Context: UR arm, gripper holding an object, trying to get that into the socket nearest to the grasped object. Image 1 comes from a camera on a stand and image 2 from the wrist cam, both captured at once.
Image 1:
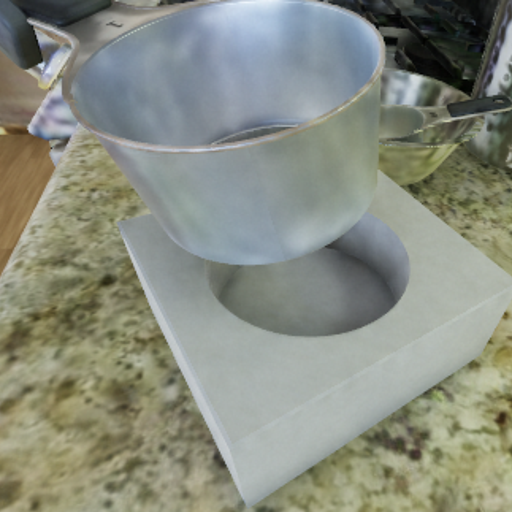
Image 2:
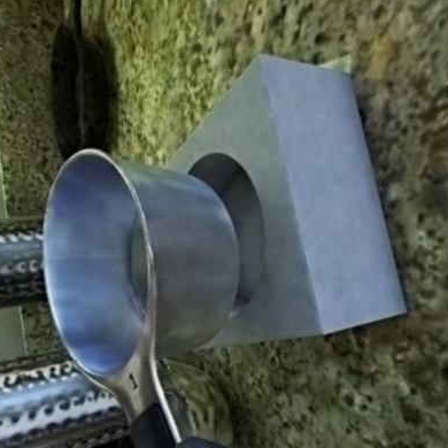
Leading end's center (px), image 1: (270, 185)
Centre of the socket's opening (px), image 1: (311, 255)
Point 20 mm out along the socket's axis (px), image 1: (312, 217)
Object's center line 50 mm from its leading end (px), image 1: (227, 41)
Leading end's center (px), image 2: (177, 264)
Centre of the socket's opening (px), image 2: (212, 238)
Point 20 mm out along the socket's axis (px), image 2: (178, 241)
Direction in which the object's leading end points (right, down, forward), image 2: [0.74, -0.11, 0.66]
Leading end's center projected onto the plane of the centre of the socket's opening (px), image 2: (227, 259)
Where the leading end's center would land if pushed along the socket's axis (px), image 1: (274, 244)

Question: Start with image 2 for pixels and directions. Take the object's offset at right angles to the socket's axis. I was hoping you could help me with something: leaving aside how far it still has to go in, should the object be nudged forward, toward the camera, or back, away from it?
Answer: back

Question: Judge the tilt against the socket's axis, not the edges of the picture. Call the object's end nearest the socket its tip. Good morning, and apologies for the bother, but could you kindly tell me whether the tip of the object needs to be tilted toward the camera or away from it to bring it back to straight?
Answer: Toward

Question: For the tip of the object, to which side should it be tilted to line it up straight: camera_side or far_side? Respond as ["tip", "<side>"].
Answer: ["tip", "camera_side"]

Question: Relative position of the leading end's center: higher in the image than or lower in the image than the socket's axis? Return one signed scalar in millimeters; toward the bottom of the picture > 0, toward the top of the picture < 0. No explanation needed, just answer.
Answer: 11.1

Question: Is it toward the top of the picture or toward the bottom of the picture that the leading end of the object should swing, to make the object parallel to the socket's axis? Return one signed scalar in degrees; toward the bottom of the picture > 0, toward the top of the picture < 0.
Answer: -3

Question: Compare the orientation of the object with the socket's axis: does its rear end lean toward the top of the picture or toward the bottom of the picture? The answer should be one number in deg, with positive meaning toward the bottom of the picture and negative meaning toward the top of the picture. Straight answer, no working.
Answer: -3

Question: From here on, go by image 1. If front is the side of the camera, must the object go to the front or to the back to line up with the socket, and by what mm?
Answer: To the front, 7.4 mm.
